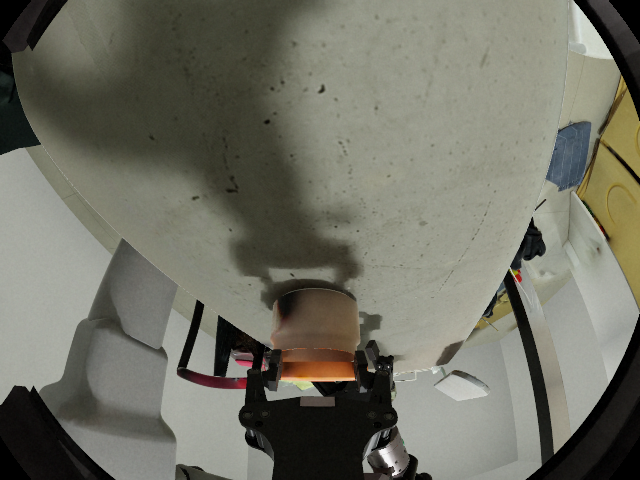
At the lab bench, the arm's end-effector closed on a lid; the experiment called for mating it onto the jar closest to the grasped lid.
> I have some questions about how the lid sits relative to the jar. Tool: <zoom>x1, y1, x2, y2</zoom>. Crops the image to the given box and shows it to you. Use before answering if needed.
<zoom>230, 260, 410, 440</zoom>
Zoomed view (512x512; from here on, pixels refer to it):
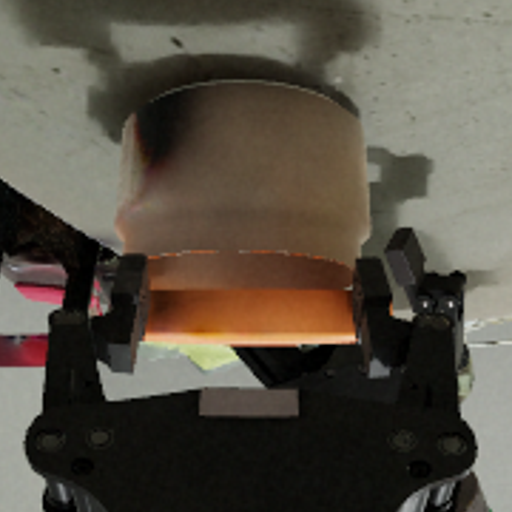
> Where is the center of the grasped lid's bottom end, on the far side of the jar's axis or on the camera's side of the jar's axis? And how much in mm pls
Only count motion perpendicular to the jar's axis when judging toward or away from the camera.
Hard to tell from this view: probably between 20 mm to the camera's side and 1 mm to the camera's side. A closer look or another angle would help.
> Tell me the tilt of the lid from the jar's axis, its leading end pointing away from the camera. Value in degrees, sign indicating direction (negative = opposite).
-7
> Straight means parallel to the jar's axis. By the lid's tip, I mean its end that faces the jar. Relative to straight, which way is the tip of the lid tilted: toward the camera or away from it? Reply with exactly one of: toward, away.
toward
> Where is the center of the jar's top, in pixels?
[241, 280]
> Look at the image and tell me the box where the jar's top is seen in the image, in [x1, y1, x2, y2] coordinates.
[122, 249, 361, 303]
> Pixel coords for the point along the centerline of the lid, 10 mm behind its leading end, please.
[253, 330]
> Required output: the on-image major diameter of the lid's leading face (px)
277 px
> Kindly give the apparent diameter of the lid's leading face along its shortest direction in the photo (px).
22 px
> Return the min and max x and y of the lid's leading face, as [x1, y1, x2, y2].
[114, 288, 391, 310]
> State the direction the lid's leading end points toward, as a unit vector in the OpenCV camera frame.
[0.00, -0.84, 0.54]
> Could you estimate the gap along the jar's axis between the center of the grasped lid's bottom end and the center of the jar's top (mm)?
10 mm
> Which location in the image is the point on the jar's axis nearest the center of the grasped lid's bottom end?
[241, 308]
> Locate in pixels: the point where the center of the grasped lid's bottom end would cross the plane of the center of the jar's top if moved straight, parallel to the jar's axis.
[253, 272]
